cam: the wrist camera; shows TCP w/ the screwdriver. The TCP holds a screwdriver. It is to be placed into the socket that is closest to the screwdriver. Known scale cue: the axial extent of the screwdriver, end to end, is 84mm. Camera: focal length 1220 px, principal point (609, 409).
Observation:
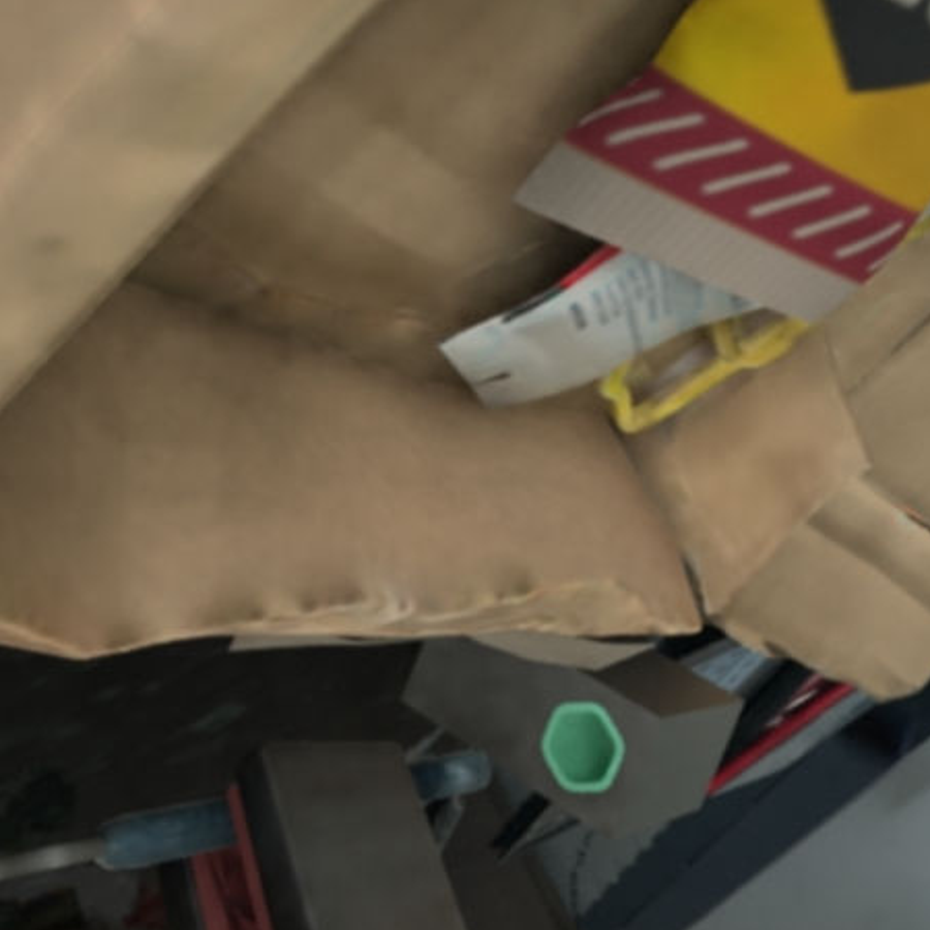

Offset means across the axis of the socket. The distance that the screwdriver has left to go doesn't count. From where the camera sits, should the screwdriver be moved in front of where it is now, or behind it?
behind

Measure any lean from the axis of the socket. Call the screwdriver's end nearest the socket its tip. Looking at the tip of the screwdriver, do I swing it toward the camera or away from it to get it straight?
Away

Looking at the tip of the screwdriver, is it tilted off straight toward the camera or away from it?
Toward

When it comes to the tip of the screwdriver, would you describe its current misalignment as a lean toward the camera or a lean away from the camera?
Toward
